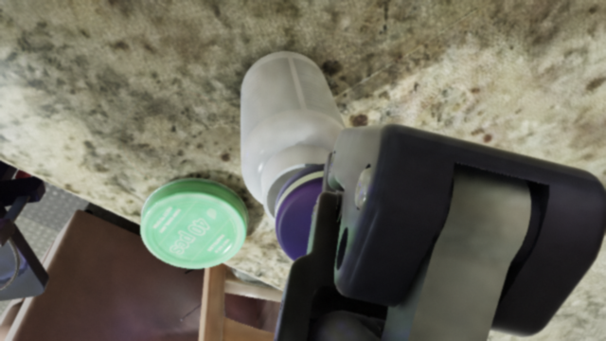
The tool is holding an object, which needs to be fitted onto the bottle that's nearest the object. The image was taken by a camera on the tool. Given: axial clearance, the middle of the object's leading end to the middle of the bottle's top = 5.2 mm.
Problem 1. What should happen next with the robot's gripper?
Swing the object's rear end 8° away from the camera, pivoting on its leading end. Move the object 7 mm left and 3 mm toward the camera. Then guide it straight on.
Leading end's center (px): (326, 208)
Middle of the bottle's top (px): (305, 199)
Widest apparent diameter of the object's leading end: 102 px
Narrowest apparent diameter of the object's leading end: 86 px
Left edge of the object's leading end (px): (276, 219)
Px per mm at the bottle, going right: 2.5
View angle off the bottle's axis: 39°
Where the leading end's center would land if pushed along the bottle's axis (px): (324, 200)
